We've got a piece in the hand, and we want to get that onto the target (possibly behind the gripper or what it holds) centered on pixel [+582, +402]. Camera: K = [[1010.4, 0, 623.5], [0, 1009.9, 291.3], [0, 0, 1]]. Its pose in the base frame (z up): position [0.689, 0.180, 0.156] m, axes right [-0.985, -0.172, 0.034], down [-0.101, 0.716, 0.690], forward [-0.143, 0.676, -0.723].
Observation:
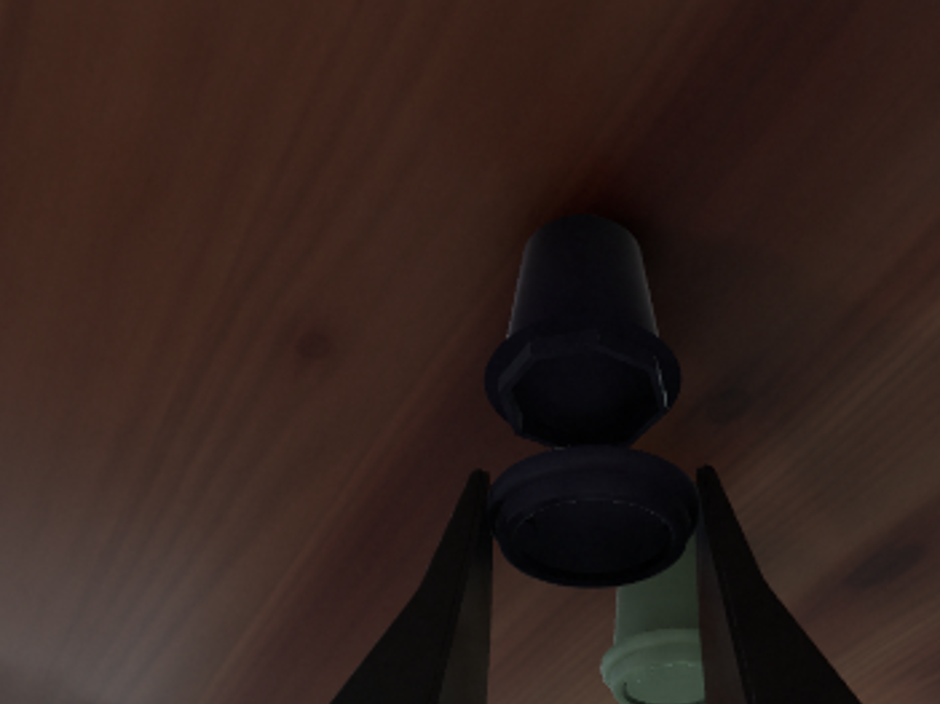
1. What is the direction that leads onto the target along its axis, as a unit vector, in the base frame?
[0.00, 0.00, -1.00]
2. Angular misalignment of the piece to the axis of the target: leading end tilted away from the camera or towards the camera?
Towards
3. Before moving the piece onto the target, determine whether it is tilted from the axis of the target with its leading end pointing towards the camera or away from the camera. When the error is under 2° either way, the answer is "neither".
Towards
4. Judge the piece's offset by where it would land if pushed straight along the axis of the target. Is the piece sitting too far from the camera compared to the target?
Yes
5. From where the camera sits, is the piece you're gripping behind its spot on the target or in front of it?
Behind
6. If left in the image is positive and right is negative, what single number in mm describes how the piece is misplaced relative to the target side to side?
-1.7 mm
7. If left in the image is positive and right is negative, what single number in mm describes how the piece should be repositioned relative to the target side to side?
+1.7 mm
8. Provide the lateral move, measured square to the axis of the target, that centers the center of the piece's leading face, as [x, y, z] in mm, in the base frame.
[2.5, -4.8, 0.0]
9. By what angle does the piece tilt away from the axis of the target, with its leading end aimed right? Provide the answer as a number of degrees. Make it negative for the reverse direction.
1
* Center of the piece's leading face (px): [593, 506]
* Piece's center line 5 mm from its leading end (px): [593, 532]
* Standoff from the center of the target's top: 18.3 mm
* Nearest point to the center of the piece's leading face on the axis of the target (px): [582, 488]
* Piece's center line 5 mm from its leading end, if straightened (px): [593, 531]
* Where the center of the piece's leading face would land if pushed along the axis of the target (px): [592, 421]
